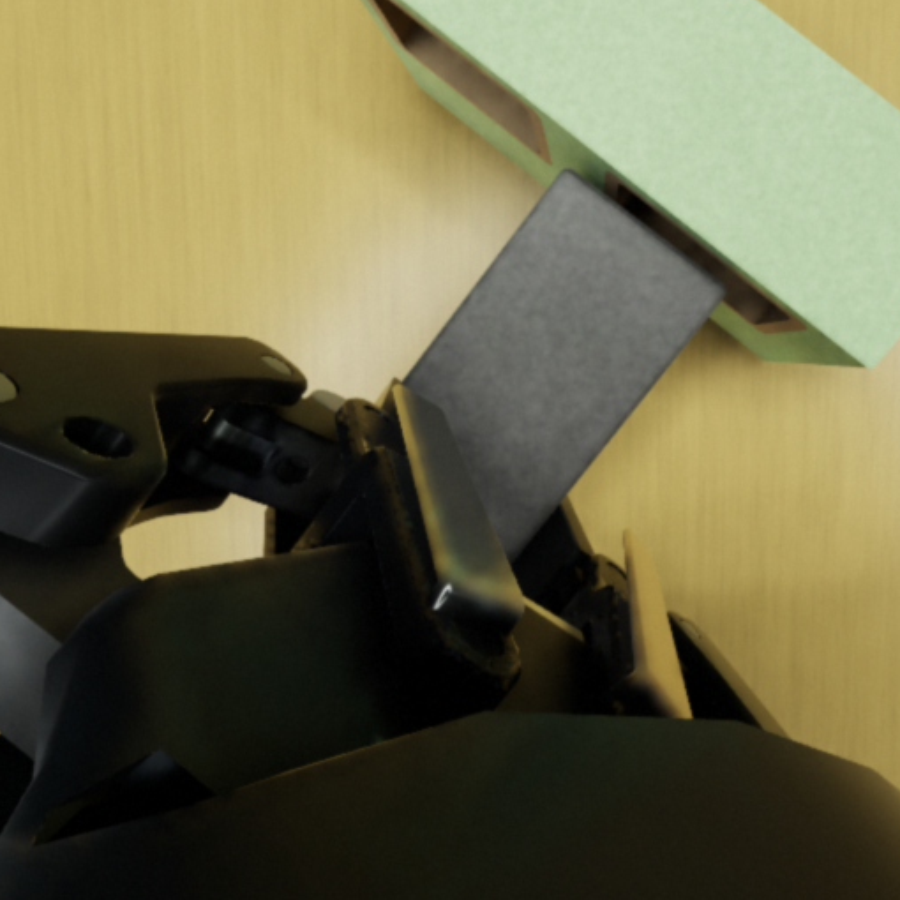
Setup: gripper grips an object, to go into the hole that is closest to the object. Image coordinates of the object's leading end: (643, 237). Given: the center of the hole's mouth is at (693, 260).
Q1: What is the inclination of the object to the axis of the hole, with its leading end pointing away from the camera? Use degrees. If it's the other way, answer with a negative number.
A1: 1

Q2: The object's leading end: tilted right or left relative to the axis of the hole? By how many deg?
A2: Left, 1 degree

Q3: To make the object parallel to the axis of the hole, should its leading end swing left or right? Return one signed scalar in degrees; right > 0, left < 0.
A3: 1

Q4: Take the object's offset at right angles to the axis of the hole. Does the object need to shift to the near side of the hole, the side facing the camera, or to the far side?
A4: near

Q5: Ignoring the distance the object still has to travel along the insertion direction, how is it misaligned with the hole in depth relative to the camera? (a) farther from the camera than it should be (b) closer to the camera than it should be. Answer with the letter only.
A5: a
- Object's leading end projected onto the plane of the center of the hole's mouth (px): (649, 230)

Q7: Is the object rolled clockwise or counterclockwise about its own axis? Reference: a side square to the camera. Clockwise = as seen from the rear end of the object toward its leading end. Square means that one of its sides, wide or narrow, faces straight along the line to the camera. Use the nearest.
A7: Counterclockwise
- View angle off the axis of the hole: 78 degrees
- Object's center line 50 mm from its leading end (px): (528, 388)
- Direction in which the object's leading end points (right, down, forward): [0.61, -0.79, -0.08]
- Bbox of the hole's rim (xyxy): [614, 181, 793, 325]

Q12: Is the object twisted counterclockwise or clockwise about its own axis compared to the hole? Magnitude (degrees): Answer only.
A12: 0 degrees

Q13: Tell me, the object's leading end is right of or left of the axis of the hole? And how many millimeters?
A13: Left, 13.9 mm
